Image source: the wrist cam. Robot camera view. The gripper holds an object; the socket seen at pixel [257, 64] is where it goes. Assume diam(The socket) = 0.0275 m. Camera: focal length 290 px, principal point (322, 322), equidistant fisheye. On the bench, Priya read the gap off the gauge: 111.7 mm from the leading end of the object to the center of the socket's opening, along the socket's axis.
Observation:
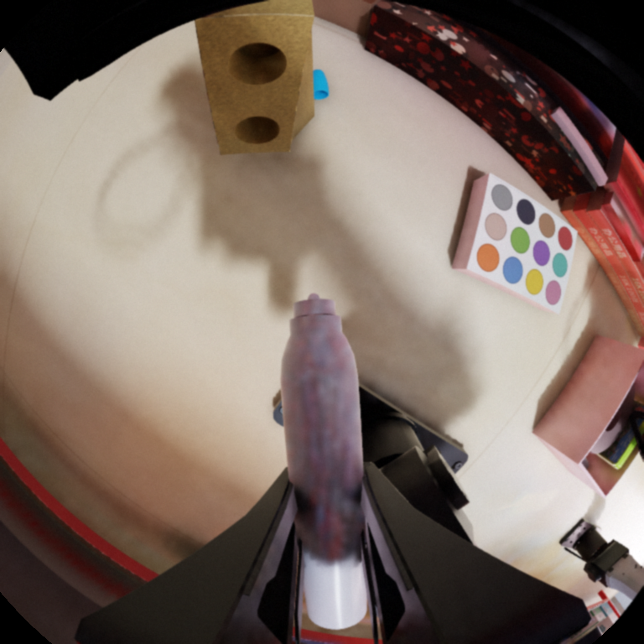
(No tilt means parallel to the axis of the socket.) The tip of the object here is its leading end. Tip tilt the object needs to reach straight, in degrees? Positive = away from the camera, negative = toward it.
-5°
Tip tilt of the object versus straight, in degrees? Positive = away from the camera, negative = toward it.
+5°
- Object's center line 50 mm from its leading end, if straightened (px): (325, 451)
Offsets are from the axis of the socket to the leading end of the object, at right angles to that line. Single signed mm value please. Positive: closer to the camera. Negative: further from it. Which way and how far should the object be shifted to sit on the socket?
-4.0
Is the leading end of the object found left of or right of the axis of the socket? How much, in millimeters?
Right, 18.3 mm
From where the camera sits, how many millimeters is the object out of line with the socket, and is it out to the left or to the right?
18.3 mm, to the right
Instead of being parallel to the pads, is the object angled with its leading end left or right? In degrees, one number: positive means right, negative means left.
0
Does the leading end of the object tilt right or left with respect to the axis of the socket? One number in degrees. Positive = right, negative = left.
+1
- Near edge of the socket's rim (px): (256, 42)
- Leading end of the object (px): (313, 293)
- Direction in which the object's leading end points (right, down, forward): [-0.07, -0.99, 0.13]
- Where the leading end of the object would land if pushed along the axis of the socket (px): (297, 57)
